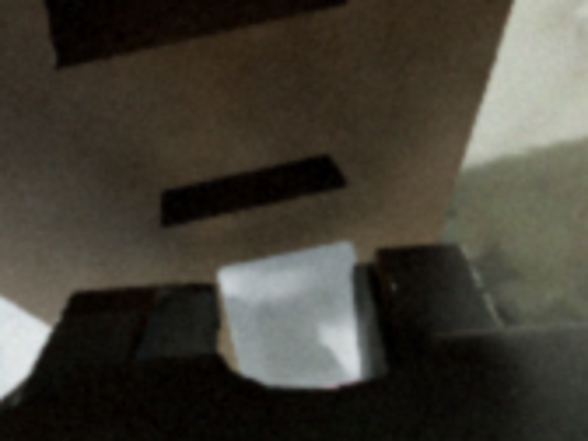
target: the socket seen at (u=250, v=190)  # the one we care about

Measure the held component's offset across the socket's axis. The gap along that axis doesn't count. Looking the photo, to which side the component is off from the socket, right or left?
Right
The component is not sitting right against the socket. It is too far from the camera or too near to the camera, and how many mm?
Too far from the camera, by 13.3 mm.
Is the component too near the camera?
No
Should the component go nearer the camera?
Yes
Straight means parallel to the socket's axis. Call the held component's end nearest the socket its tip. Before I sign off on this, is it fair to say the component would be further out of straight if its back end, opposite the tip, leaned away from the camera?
Yes
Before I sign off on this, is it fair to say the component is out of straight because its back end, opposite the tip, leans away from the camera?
Yes
